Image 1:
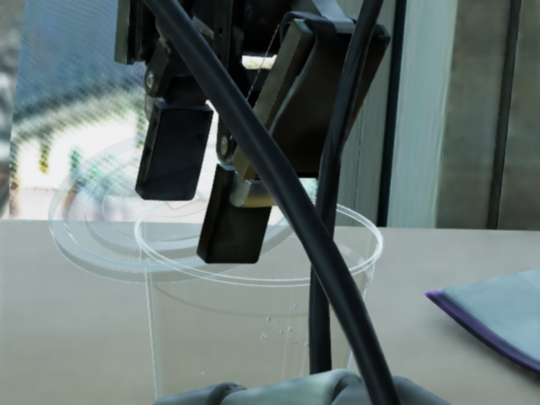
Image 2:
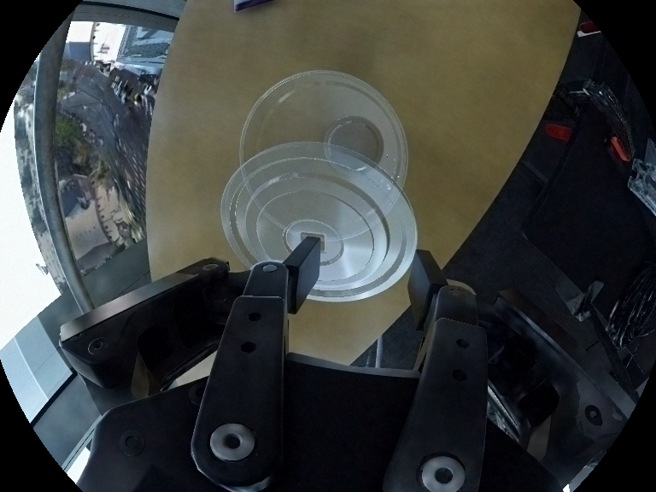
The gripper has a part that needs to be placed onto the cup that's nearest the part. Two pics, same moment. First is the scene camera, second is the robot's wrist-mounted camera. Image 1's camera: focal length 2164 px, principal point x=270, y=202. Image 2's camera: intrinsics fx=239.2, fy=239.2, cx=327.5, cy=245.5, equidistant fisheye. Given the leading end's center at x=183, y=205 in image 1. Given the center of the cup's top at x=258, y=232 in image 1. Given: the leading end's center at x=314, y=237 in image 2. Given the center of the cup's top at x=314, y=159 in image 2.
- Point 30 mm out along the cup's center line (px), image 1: x=263, y=158
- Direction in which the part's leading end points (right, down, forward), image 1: [0.14, 0.83, 0.54]
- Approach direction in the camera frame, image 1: [-0.06, 0.93, 0.35]
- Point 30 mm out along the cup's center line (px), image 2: x=290, y=167
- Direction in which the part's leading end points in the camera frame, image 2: [0.18, -0.68, 0.71]
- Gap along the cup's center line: 18.0 mm
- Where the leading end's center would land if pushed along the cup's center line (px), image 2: x=324, y=224
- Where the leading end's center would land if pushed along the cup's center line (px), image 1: x=180, y=250
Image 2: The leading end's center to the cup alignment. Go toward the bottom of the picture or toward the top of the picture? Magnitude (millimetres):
36.3 mm up
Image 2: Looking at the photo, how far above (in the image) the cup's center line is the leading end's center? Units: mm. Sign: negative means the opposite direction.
-36.3
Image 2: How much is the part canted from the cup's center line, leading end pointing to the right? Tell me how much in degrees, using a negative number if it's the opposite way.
-5
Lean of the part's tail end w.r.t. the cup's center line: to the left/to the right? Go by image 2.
Right
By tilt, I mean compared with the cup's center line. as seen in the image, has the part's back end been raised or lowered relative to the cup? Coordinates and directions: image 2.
it's been lowered.
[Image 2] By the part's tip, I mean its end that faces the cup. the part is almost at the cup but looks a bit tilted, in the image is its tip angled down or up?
its tip is angled up.
